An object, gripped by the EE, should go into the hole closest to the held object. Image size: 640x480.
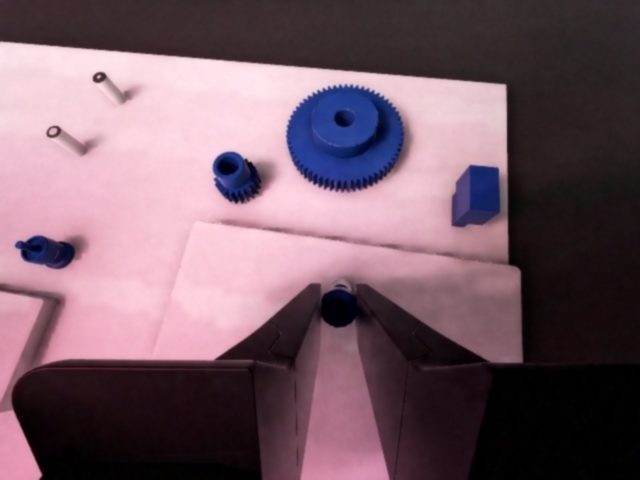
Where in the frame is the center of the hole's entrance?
[340, 289]
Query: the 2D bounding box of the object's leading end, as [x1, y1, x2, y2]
[329, 285, 349, 304]
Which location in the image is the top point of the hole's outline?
[340, 279]
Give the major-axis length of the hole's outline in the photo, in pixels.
21 px
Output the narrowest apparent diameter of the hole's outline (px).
20 px
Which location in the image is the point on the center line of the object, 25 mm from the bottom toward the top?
[339, 305]
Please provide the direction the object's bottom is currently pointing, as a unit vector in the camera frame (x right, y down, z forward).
[0.07, 0.04, 1.00]
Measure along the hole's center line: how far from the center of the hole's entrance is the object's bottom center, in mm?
Unclear from nearly end-on: about 0 to 13 mm. A side view would help.
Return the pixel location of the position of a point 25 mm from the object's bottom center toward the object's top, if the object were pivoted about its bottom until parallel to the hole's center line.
[339, 286]
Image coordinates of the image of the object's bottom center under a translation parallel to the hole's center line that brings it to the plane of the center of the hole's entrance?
[339, 295]
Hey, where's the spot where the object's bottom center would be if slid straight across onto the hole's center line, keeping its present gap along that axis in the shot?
[340, 289]
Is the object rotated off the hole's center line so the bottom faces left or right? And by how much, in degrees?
right, 1°
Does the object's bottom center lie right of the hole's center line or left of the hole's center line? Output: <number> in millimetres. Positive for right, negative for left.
-1
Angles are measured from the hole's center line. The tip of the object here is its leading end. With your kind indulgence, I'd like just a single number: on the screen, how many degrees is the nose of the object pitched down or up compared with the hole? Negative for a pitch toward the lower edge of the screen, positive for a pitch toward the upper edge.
+15°
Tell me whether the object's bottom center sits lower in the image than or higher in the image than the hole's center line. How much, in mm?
lower, 3 mm
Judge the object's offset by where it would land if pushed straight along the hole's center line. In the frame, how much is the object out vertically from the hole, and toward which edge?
3 mm, toward the bottom edge
